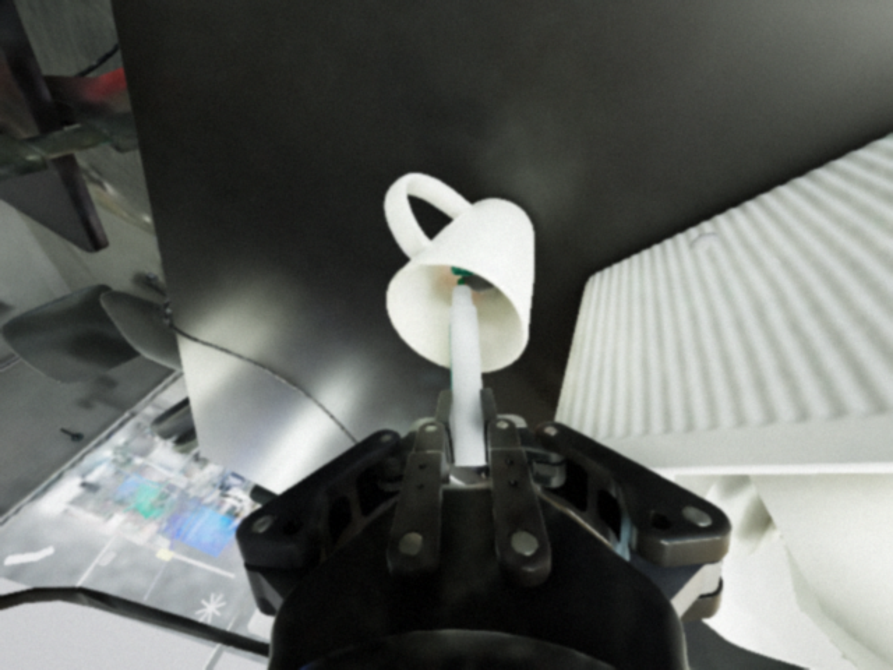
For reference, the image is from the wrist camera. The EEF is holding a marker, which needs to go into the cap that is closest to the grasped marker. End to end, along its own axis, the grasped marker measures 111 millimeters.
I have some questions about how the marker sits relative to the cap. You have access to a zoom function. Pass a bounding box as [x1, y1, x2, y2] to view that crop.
[400, 240, 540, 380]
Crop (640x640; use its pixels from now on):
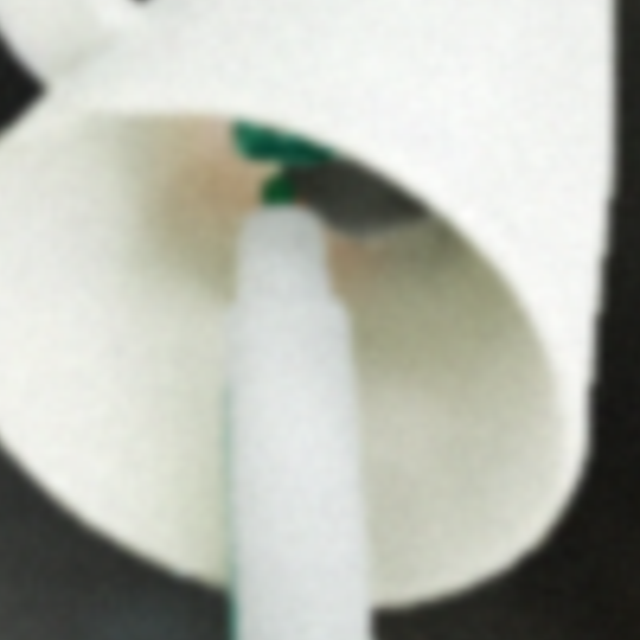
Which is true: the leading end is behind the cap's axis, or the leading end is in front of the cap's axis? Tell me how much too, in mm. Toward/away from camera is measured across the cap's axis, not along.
Hard to tell from this view: probably between 2 mm in front and 13 mm behind. A closer look or another angle would help.
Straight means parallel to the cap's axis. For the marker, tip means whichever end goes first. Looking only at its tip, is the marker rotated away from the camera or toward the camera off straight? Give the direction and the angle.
Away from the camera, 15°
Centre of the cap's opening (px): (291, 150)
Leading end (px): (277, 177)
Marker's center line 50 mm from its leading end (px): (294, 519)
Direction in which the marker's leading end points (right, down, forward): [-0.03, -0.95, 0.31]
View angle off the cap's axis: 76°
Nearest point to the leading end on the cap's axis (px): (290, 170)
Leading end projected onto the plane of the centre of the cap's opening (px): (278, 158)
